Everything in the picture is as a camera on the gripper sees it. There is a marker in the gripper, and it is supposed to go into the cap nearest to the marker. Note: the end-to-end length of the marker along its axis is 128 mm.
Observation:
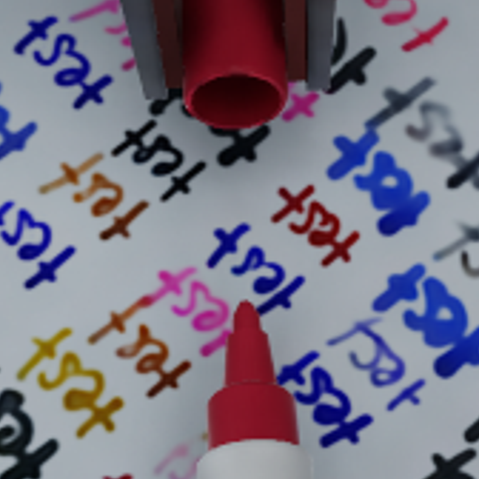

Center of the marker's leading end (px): x=245, y=299
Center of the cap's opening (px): x=236, y=101
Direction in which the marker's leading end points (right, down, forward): [-0.06, -0.93, 0.37]
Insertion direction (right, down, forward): [-0.05, -0.97, 0.24]
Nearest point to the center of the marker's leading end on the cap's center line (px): x=244, y=288
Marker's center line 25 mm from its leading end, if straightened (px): x=252, y=458
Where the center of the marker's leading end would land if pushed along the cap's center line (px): x=236, y=116
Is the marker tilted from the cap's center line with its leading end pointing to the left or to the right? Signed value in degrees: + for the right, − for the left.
-1
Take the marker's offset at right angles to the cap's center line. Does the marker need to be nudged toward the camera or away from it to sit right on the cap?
Toward it
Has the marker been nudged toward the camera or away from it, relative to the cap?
Away from it
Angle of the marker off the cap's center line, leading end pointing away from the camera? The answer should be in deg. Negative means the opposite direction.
8
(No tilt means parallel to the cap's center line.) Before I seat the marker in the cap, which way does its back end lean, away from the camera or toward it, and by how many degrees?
Toward the camera, by 8 degrees.
